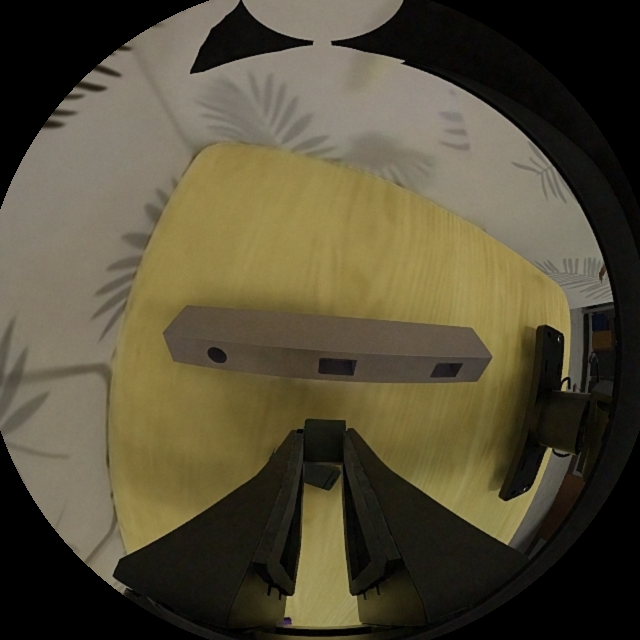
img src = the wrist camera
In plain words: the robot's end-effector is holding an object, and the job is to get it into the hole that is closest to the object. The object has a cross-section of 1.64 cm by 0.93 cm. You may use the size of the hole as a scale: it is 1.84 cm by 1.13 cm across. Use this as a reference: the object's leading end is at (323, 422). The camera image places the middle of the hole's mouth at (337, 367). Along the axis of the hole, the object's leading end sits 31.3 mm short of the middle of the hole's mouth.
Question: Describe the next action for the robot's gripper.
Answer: Swing the object's back end 14 deg toward the viewer, pivoting on its leading end. Turn it 5 deg anticlockwise, as seen from its back end. Shift the object 6 mm to the right and 1 mm toward the viewer. Then slide it straight in.

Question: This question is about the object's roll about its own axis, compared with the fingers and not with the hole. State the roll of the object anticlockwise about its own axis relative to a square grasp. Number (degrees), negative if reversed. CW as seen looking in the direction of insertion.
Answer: -9

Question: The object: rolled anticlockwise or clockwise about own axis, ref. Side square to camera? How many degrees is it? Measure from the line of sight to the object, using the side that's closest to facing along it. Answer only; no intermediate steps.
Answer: 10 deg clockwise

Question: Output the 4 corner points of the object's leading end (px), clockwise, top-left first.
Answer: (305, 417), (345, 419), (340, 426), (303, 424)

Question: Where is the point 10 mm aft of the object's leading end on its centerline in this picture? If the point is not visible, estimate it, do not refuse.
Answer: (323, 445)

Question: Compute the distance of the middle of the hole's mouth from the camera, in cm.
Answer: 11.7 cm

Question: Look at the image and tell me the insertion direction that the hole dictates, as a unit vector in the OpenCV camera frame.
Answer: [0.03, -0.55, 0.83]

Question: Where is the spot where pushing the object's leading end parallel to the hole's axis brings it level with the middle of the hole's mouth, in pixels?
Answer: (324, 368)
